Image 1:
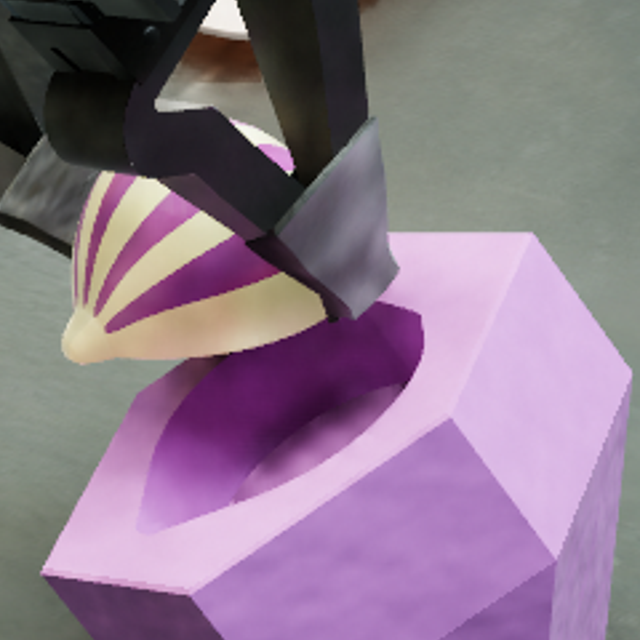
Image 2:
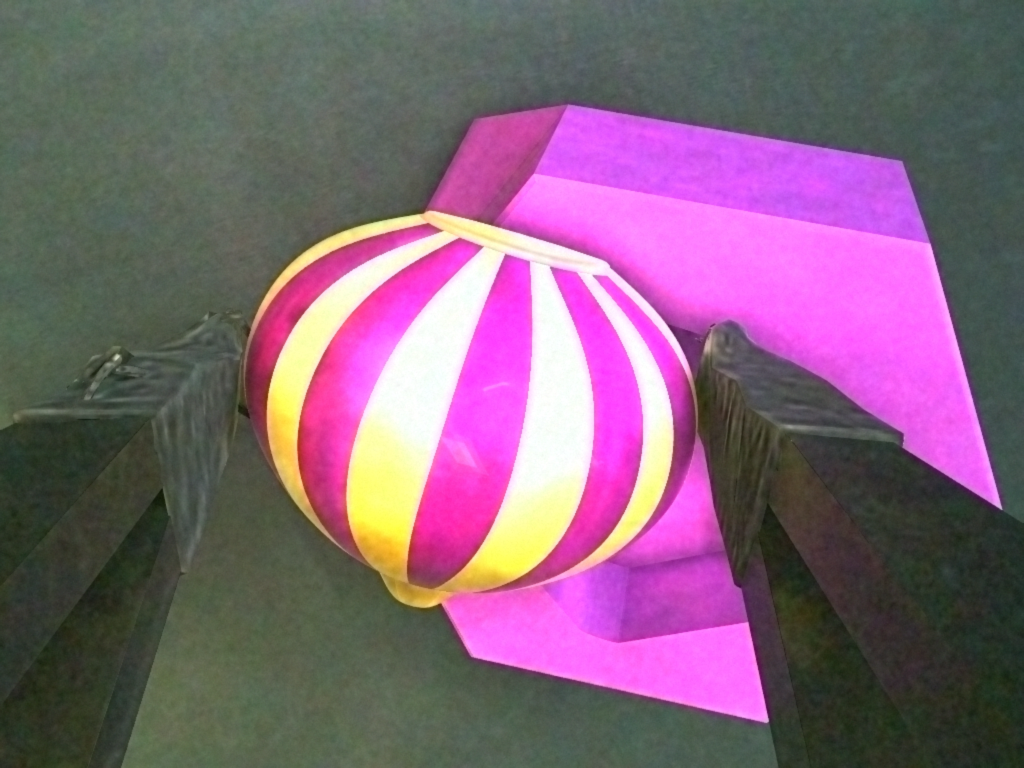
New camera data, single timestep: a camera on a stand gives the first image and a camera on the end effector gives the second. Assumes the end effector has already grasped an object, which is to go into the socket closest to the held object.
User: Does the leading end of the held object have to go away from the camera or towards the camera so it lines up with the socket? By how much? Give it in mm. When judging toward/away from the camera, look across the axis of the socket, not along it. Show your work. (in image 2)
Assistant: Image 2: leading end at (471, 396), socket at (664, 485)
Image 1: leading end at (220, 297), socket at (281, 402)
Let g be the gap along the axis, d the offset away from image 2's camera, and s the offset to the right in image 2
s ≈ -27.8 mm
In image 2 it looks -8.0 mm out along the axis: 0.58 g + 0.8 d + 0.13 s = -8.0
In image 1 it looks 19.9 mm out along the axis: 0.93 g - 0.12 d - 0.35 s = 19.9
Solving: g = 9.4 mm, d = -12.3 mm
Answer: Away, 12.3 mm

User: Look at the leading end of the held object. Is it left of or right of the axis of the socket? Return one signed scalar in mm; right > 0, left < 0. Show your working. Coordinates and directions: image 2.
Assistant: Leading end at (471, 396), socket at (664, 485)
Gap along the axis ≈ 9.3 mm
Pushed straight in, it lands at (486, 361)
Its miss has a component of 203.4 px left
Scale that way ≈ 7.31 px/mm
Offset = 203.4 / 7.31 = 27.8 mm
Answer: -27.8

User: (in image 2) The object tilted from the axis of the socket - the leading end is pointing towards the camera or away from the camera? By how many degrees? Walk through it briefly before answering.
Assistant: If it were straight, the object would be seen about 34° from end-on
It's seen about 17° from end-on
Its rear end leans 34 - 17 = 17° towards the camera, so its leading end points away from the camera
Answer: Away, 17 degrees

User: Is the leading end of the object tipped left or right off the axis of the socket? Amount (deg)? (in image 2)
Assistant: Left, 9 degrees
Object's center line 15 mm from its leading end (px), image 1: (196, 215)
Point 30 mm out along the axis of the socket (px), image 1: (174, 260)
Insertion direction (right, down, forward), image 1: [0.58, 0.72, 0.38]
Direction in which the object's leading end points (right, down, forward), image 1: [0.27, 0.86, 0.44]
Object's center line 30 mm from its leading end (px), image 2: (470, 480)
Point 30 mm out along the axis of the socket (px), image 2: (646, 634)
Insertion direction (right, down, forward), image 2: [0.19, -0.50, 0.85]
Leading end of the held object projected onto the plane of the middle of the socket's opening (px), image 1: (252, 339)
